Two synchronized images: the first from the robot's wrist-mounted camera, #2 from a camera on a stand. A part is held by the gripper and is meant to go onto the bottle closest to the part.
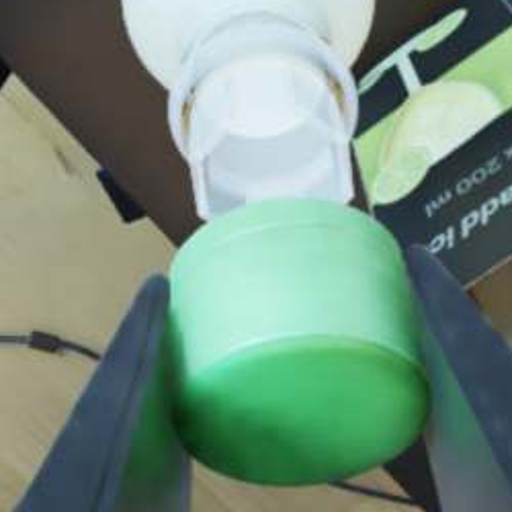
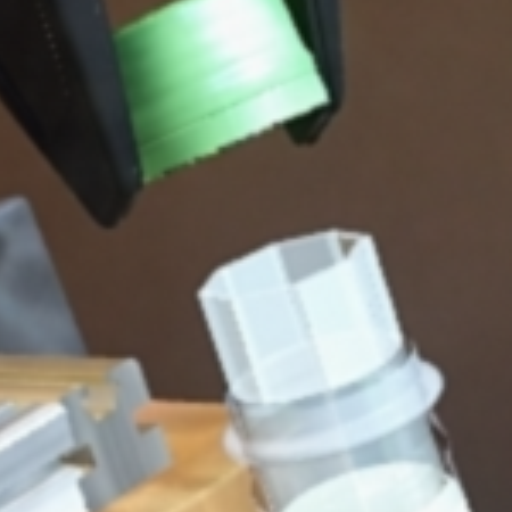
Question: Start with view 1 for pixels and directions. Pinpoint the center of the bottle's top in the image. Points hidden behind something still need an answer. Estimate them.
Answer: (272, 177)

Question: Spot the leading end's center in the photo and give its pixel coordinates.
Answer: (286, 281)

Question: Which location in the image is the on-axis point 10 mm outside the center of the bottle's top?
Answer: (277, 223)

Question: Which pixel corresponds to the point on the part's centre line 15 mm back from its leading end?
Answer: (301, 405)

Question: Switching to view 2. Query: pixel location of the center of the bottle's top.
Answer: (284, 264)

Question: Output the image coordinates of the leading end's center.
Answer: (227, 146)

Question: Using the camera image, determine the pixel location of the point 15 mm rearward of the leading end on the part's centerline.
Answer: (174, 26)

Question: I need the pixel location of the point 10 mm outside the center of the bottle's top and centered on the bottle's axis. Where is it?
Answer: (258, 183)

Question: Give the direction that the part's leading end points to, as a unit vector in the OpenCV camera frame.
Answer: [0.40, 0.92, 0.02]

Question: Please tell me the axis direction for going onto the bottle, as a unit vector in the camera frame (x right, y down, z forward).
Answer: [0.31, 0.92, 0.24]

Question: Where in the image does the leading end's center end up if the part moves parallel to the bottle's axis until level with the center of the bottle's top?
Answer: (264, 261)

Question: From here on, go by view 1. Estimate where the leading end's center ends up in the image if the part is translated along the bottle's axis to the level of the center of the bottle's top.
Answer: (277, 210)

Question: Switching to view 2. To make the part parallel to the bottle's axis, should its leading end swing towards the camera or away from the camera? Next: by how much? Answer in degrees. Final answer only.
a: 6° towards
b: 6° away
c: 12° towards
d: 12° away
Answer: d

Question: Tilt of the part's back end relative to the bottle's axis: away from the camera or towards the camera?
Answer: away

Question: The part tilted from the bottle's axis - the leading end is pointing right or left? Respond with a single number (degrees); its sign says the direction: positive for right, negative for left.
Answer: 6

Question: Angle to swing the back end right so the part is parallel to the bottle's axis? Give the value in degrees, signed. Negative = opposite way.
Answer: 6

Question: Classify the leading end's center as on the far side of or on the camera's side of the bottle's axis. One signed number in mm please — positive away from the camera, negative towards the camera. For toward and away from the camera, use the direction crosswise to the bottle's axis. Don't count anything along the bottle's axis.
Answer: 4

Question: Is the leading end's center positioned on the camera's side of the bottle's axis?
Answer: no

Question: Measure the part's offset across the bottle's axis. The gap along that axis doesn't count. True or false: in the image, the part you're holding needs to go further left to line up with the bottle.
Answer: False

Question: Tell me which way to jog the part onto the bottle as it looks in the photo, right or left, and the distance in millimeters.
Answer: Right, 2 millimeters
